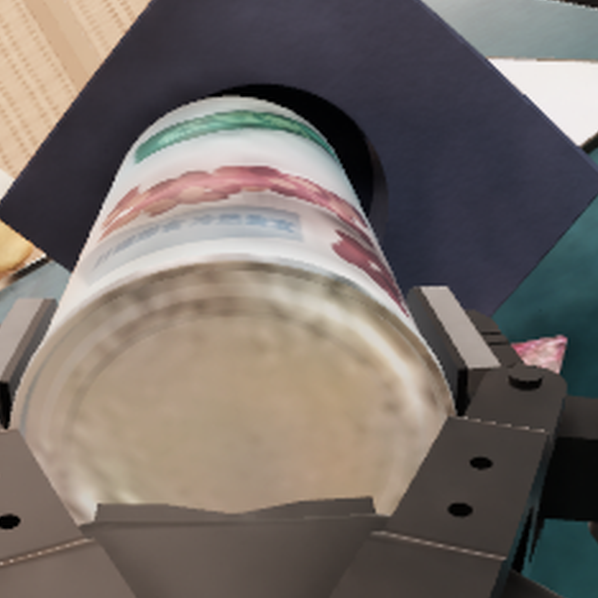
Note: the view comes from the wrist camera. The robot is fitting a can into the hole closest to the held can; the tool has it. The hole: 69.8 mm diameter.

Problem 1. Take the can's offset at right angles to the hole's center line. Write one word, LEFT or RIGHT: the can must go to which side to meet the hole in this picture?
RIGHT
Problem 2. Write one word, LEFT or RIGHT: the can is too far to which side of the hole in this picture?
LEFT
